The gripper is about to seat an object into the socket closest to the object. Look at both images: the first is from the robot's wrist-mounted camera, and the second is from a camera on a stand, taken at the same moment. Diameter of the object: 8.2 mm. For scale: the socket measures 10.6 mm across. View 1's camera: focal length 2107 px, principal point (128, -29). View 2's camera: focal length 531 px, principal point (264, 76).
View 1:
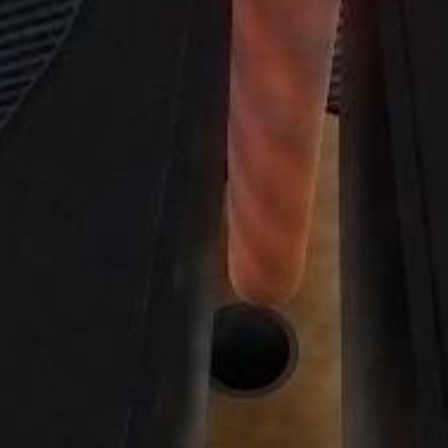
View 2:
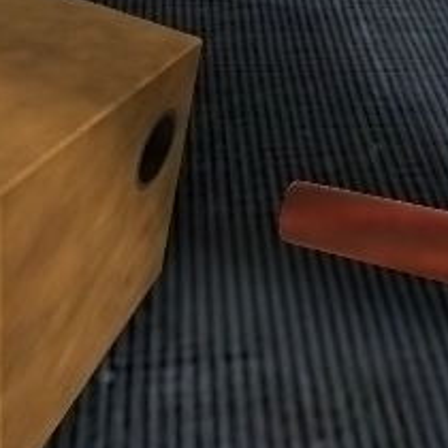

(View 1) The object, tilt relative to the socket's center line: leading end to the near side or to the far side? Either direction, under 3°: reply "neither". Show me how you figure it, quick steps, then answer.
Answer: Leading end at (265, 271)
50 mm back along its center line: (273, 145)
If it were straight, that would be at (271, 13)
The difference has a component of 121.2 px to the near side
At about 9.16 px/mm, that's 121.2 / 9.16 = 13.2 mm
Its rear end leans asin(13.2 / 50) = 15° that way, so its leading end points to the far side
=> far side
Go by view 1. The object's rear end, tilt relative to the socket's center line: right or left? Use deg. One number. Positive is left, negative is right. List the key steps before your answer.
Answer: Leading end at (265, 271)
50 mm back along its center line: (273, 145)
If it were straight, that would be at (271, 13)
The difference has a component of 4.0 px right
At about 11.0 px/mm, that's 4.0 / 11.0 = 0.4 mm
Its rear end leans asin(0.4 / 50) = 0° that way
=> 0
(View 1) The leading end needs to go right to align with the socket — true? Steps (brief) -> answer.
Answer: Leading end at (265, 271), socket at (245, 349)
Gap along the axis ≈ 21.2 mm
Pushed straight in, it lands at (263, 356)
Its miss has a component of 18.2 px right
Scale that way ≈ 8.35 px/mm
Offset = 18.2 / 8.35 = 2.2 mm
=> no
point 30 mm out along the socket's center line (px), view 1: (246, 225)
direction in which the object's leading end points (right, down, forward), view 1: [0.05, 0.36, 0.93]
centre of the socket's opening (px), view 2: (157, 149)
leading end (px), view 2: (289, 210)
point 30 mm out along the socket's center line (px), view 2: (354, 222)
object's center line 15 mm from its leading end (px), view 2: (402, 236)
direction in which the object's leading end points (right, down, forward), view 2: [-0.92, -0.12, 0.37]
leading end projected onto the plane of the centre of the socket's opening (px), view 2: (150, 157)
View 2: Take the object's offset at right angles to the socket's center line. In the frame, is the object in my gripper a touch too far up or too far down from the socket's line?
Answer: down
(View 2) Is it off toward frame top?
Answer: No
